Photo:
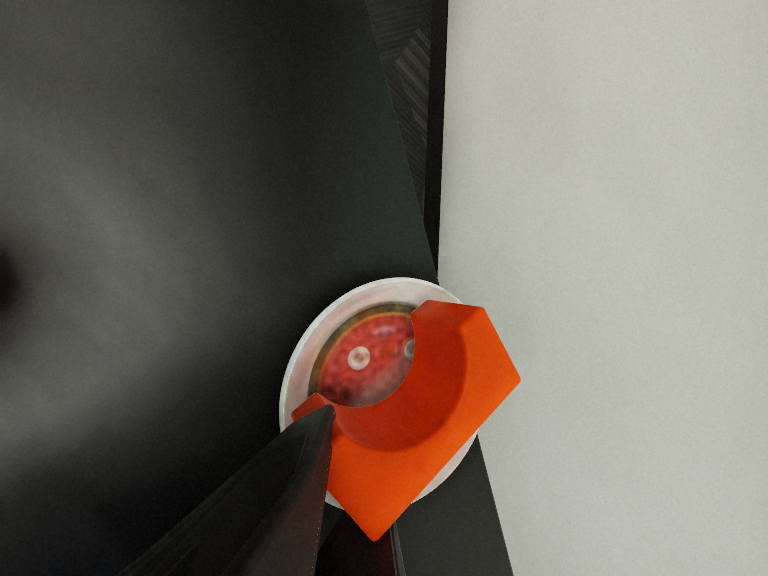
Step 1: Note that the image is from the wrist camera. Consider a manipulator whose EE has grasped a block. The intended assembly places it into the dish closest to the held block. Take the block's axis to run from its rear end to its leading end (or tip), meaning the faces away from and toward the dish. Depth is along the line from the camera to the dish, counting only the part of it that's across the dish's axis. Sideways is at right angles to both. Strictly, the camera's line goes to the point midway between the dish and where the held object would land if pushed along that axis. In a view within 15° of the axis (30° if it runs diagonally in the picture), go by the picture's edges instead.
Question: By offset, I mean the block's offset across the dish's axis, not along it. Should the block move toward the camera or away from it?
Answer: away

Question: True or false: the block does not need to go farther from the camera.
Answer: False

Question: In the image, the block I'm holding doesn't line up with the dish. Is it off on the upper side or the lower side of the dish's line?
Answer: upper

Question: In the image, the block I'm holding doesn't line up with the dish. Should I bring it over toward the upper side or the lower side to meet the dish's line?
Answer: lower

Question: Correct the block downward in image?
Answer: Yes
